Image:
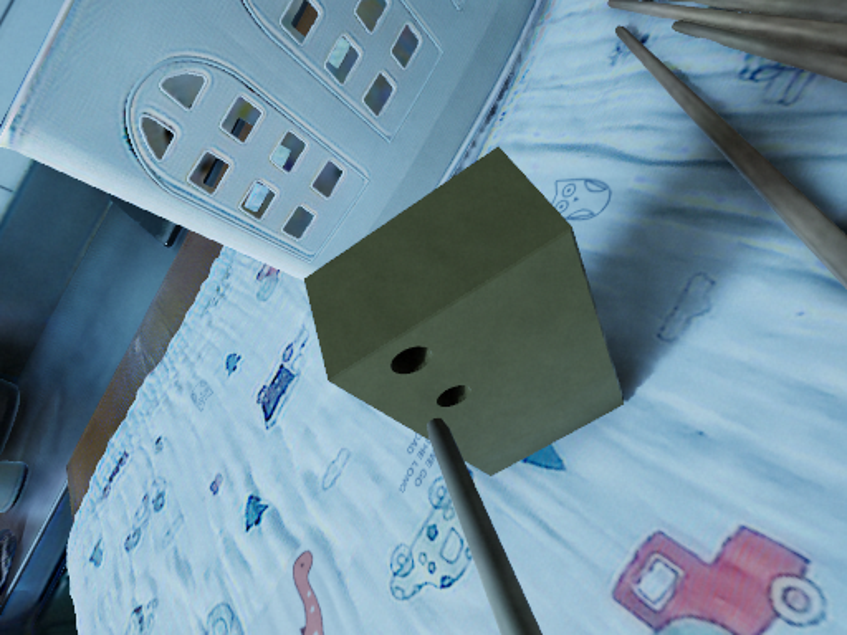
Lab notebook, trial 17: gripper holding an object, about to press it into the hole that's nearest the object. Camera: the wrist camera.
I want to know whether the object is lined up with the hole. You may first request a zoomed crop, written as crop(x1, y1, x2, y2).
crop(270, 250, 630, 610)
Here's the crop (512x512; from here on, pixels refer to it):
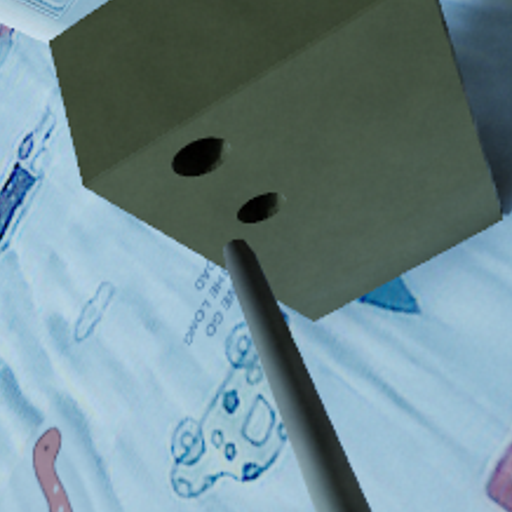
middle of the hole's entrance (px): (201, 157)
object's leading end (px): (234, 245)
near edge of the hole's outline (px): (194, 140)
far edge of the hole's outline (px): (207, 173)
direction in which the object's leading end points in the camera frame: [-0.32, -0.68, 0.66]
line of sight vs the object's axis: 61°
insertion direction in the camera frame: [-0.32, -0.71, 0.62]
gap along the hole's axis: 12 mm
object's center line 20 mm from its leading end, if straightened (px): (307, 430)
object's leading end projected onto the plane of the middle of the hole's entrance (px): (201, 161)
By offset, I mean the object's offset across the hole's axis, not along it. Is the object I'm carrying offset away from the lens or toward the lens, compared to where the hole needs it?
It's offset away from the lens.
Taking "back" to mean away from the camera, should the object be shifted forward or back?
forward
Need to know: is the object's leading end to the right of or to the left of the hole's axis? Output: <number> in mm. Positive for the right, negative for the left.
0
